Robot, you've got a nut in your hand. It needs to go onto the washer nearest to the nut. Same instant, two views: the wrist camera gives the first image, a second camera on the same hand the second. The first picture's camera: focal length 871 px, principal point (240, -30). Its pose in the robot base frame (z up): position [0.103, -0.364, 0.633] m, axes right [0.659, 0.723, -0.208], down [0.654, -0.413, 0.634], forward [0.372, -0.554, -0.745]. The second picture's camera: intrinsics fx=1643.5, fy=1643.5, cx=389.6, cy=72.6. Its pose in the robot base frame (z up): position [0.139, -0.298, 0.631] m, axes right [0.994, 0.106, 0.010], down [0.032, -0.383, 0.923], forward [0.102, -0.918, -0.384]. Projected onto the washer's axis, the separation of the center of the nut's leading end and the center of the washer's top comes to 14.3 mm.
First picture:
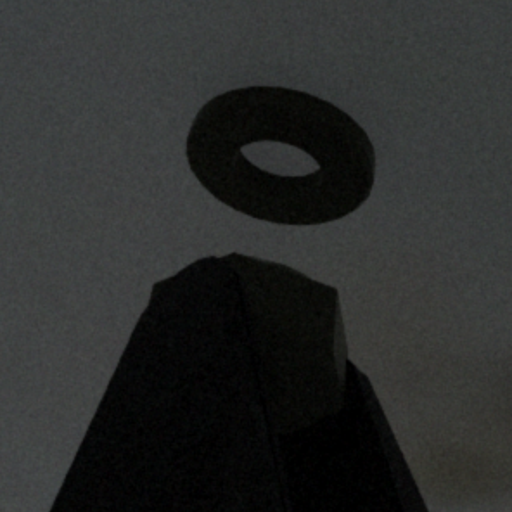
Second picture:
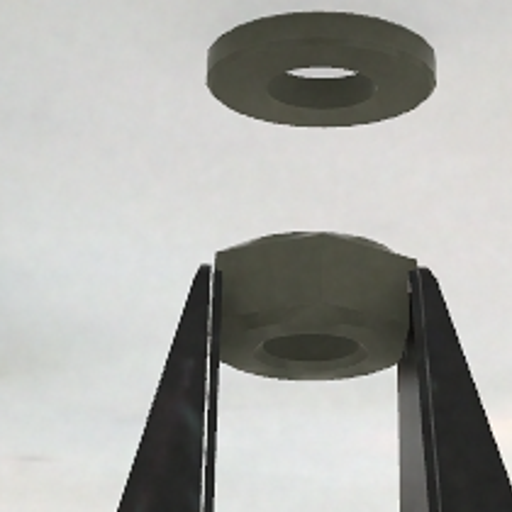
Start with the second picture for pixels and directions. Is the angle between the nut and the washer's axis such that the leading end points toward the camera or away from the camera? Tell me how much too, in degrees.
Away, 5 degrees
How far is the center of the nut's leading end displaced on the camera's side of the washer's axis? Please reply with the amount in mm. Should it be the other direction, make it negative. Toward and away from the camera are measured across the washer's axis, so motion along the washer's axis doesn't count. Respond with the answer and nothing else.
1.6
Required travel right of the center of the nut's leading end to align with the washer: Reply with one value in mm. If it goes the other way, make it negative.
0.6
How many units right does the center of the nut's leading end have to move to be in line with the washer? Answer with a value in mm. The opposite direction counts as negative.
0.6
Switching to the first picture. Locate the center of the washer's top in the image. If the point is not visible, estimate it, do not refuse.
(277, 170)
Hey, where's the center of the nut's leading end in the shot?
(253, 307)
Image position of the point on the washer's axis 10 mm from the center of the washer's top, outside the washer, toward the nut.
(255, 267)
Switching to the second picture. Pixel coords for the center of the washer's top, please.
(321, 88)
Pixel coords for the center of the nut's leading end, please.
(311, 265)
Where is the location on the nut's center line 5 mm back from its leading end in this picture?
(311, 332)
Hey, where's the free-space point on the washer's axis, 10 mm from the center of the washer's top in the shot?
(320, 215)
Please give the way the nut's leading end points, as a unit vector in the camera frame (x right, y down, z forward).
[-0.01, -0.88, 0.47]
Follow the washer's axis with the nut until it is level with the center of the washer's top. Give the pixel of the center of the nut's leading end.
(313, 81)
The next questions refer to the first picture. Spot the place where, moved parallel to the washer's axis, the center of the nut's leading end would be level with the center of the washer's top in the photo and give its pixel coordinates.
(284, 161)
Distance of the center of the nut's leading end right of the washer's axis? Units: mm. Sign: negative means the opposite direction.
0.5
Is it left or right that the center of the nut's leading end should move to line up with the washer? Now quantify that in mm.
Left, 0.5 mm
